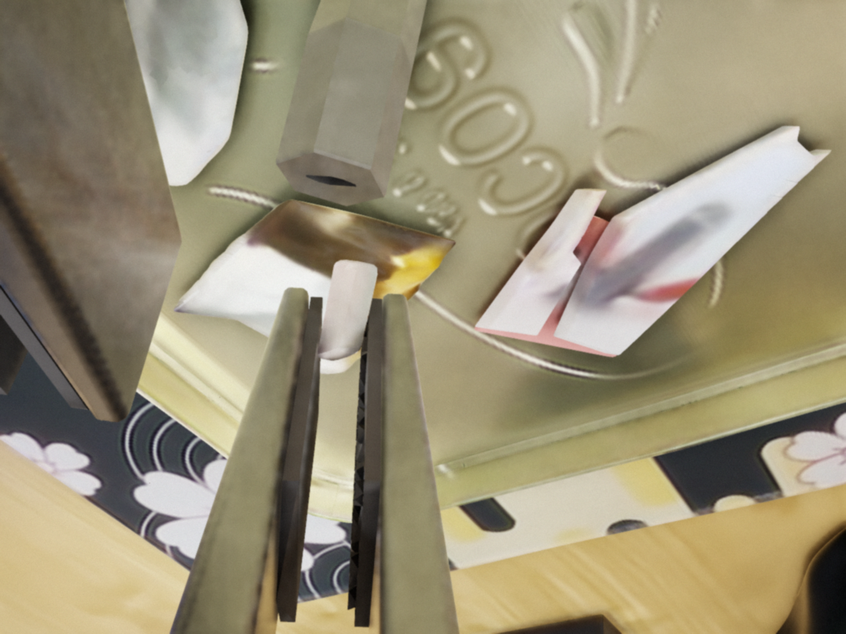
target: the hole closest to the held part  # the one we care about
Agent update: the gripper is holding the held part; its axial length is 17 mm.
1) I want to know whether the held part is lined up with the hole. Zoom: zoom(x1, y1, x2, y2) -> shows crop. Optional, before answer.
zoom(260, 150, 550, 440)
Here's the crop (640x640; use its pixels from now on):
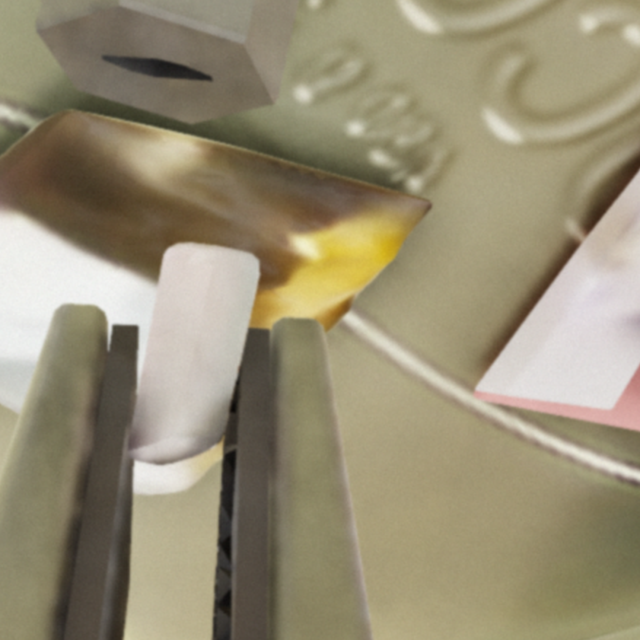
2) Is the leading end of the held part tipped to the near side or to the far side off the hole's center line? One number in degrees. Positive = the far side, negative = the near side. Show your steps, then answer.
Leading end at (215, 245)
10 mm back along its center line: (188, 374)
If it were straight, that would be at (188, 372)
The difference has a component of 2.5 px to the far side
At about 4.07 px/mm, that's 2.5 / 4.07 = 0.6 mm
Its tail end leans asin(0.6 / 10) = 3° that way, so its leading end points to the near side
=> -3
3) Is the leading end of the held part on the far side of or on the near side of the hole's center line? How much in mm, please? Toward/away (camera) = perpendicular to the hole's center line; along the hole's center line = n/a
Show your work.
Leading end at (215, 245), hole at (157, 68)
Gap along the axis ≈ 11.5 mm
Pushed straight in, it lands at (245, 106)
Its miss has a component of 16.4 px to the far side
Scale that way ≈ 5.68 px/mm
Offset = 16.4 / 5.68 = 2.9 mm
=> 2.9 mm to the far side
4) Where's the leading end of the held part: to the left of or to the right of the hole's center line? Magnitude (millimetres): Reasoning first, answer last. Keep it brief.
Leading end at (215, 245), hole at (157, 68)
Gap along the axis ≈ 11.5 mm
Pushed straight in, it lands at (245, 106)
Its miss has a component of 95.1 px right
Scale that way ≈ 13.5 px/mm
Offset = 95.1 / 13.5 = 7.0 mm
=> 7.0 mm right
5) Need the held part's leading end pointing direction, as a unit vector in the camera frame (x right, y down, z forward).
[0.18, -0.95, 0.25]
